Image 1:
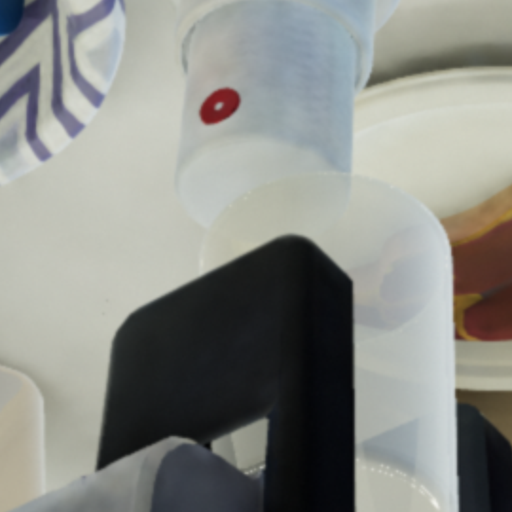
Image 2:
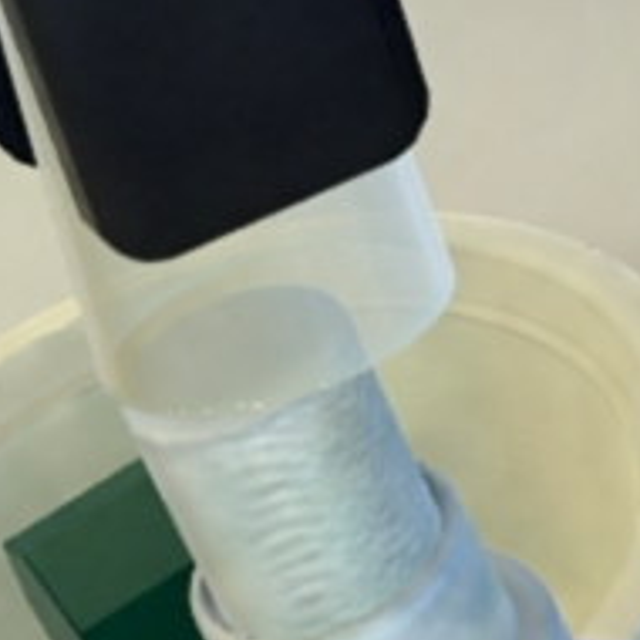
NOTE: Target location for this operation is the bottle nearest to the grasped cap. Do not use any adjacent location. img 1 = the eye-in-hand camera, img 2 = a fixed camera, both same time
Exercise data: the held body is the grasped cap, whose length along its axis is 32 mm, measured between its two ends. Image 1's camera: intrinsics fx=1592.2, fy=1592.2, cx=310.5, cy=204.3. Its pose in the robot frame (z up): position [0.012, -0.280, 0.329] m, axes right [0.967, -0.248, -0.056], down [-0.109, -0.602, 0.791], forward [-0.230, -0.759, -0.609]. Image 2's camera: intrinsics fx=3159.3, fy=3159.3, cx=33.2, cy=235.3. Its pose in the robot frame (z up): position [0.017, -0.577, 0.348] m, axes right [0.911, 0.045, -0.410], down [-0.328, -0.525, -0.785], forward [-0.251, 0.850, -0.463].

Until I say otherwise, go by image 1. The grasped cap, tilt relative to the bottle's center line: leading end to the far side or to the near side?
Far side

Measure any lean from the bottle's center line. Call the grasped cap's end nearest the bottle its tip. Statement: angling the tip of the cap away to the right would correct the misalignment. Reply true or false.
true

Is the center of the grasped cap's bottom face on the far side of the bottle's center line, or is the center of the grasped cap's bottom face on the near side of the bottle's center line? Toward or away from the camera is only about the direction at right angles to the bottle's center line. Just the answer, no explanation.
Far side

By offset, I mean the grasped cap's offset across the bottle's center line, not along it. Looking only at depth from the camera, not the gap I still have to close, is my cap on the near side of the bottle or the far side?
It's on the far side.

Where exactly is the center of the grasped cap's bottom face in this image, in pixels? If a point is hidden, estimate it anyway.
(325, 264)

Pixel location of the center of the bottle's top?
(261, 195)

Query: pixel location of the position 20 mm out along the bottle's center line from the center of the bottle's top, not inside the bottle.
(244, 371)

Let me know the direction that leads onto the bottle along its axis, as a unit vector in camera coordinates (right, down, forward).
[0.06, -0.79, 0.61]

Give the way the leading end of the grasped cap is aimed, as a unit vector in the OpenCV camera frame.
[0.00, -0.68, 0.74]

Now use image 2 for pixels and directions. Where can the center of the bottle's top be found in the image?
(230, 357)

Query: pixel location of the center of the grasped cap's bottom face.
(276, 324)

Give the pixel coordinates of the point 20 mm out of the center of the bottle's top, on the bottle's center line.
(115, 125)

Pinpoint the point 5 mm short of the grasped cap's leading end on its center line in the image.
(254, 258)

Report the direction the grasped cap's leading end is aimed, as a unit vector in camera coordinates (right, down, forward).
[0.31, 0.88, 0.35]

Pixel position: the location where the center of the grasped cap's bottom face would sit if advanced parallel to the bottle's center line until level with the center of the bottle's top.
(303, 380)

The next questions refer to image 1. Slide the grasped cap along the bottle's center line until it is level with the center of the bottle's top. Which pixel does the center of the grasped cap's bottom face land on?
(327, 224)

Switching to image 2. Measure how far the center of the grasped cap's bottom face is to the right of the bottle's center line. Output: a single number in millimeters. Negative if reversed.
+3.7

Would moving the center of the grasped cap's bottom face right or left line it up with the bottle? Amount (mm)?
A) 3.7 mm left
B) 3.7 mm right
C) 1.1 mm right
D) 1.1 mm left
A
